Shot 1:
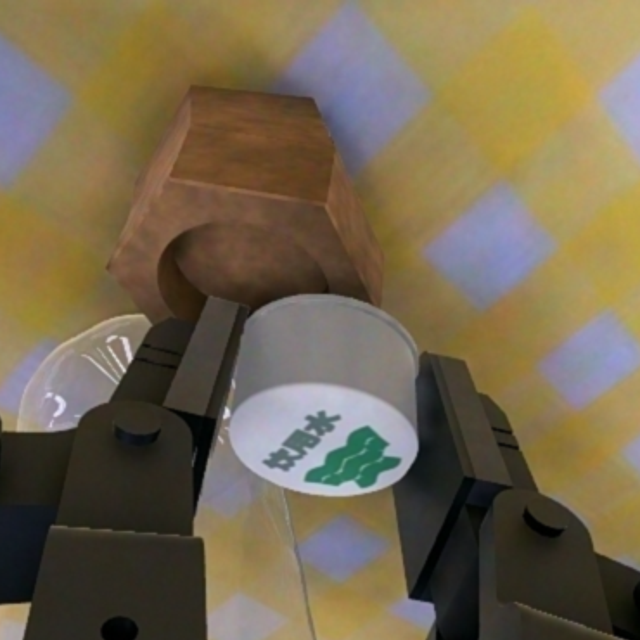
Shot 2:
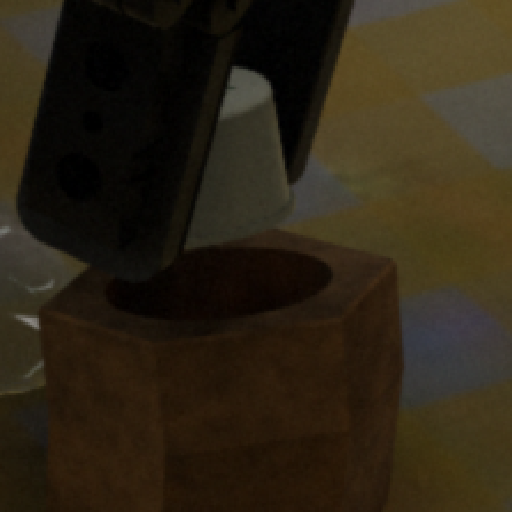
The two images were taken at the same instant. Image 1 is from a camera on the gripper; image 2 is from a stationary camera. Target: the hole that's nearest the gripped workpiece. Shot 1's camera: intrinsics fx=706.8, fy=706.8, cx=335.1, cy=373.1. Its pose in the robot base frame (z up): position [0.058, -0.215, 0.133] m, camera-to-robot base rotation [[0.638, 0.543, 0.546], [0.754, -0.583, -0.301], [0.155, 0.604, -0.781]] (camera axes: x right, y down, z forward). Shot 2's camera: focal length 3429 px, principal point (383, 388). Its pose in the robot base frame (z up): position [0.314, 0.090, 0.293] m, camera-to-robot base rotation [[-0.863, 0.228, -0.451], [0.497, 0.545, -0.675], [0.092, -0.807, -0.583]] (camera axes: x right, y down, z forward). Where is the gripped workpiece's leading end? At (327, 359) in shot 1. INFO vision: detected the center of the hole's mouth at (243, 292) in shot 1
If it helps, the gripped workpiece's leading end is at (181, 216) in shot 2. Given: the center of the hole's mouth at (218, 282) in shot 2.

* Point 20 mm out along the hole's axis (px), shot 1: (223, 372)
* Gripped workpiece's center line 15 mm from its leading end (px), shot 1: (317, 431)
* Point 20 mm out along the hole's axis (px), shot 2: (206, 148)
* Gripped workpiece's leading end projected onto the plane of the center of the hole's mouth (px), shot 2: (191, 322)
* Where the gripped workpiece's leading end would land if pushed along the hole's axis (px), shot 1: (335, 297)
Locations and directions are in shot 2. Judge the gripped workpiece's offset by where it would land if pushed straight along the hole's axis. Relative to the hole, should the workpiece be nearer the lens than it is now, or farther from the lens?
Farther
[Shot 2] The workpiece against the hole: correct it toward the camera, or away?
away
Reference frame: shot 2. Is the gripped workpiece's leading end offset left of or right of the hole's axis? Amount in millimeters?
Left, 4.2 mm
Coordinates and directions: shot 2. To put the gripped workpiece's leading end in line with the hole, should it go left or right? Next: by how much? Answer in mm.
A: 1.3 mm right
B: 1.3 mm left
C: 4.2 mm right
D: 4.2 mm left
C
